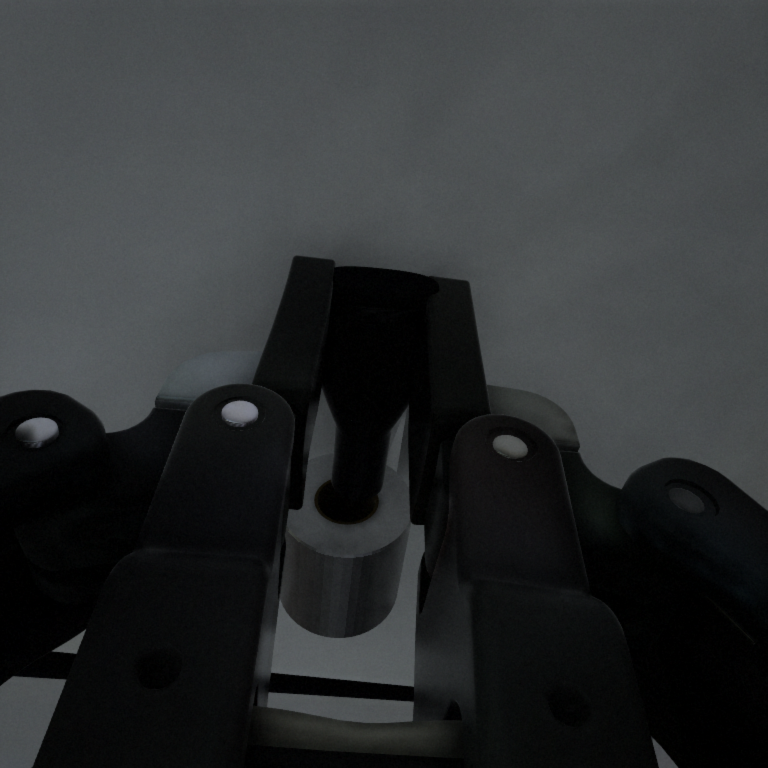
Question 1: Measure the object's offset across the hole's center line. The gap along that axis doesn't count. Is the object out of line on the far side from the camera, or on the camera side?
On the camera side, 5 mm.

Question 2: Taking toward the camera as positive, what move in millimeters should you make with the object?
-5 mm

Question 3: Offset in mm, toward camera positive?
5 mm

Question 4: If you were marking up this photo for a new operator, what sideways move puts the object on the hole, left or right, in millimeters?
Left, 2 mm

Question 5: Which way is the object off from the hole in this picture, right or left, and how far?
Right, 2 mm

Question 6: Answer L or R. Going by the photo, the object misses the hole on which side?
R
